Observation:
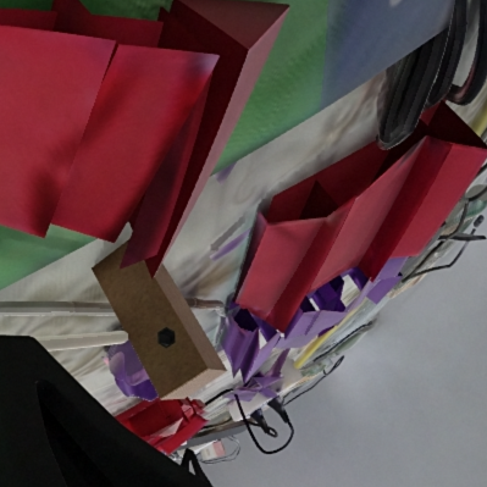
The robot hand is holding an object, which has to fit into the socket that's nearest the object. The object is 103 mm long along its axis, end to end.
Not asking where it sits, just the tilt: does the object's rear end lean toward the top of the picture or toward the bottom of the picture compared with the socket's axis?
down
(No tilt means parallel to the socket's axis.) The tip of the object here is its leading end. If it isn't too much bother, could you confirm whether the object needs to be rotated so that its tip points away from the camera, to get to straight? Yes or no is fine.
Yes
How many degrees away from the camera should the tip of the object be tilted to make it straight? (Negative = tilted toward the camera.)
5.6°
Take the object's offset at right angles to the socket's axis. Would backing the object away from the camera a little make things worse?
Yes
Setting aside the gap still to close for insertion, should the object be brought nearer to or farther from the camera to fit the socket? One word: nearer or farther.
nearer
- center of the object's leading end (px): [124, 336]
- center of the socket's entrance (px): [166, 337]
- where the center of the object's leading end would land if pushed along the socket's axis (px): [141, 340]
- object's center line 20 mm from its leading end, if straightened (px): [95, 330]
